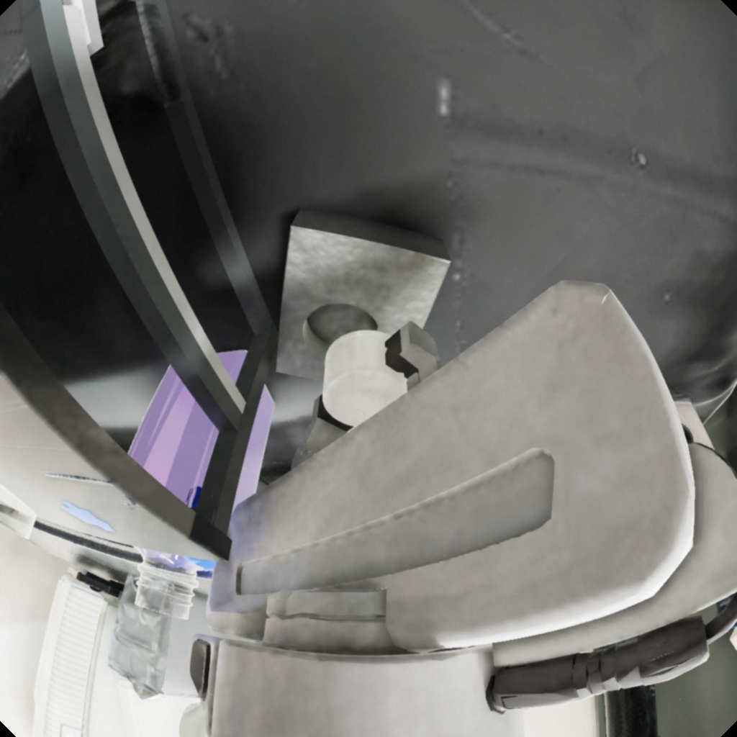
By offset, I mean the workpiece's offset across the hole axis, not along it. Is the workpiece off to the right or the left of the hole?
It's off to the right.
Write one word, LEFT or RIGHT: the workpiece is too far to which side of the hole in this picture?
RIGHT
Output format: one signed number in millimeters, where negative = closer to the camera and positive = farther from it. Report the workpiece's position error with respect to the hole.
-12.9
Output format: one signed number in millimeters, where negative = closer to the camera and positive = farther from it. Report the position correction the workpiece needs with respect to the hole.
12.9
